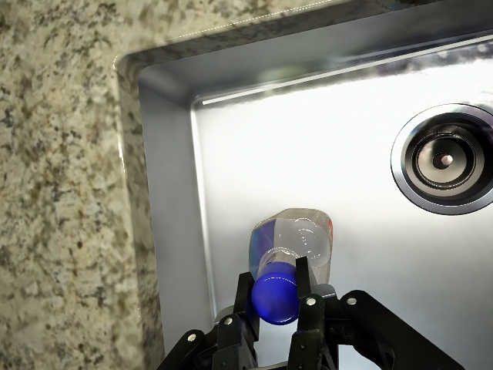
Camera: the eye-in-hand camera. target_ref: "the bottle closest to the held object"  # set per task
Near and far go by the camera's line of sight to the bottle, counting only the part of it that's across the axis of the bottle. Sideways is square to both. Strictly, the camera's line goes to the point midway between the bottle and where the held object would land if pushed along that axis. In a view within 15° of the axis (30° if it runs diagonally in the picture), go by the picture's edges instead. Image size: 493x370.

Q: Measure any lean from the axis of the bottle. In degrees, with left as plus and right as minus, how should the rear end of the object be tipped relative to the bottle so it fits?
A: +6°
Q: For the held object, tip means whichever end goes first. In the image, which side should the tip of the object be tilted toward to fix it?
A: Right
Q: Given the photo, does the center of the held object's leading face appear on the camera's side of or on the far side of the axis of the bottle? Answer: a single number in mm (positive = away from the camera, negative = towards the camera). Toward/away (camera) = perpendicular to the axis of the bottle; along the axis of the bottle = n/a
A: 0.4
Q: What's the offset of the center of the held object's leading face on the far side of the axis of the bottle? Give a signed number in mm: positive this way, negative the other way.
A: 0.4
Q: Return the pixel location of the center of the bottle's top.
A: (276, 278)
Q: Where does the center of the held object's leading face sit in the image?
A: (280, 286)
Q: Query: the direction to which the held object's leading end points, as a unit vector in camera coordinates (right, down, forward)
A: [0.18, -0.08, 0.98]
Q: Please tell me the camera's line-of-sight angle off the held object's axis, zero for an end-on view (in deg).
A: 22
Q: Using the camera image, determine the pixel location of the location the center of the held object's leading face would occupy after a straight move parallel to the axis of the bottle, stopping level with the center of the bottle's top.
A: (282, 283)
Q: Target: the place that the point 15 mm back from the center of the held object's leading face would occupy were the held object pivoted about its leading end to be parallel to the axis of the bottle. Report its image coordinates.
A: (276, 293)
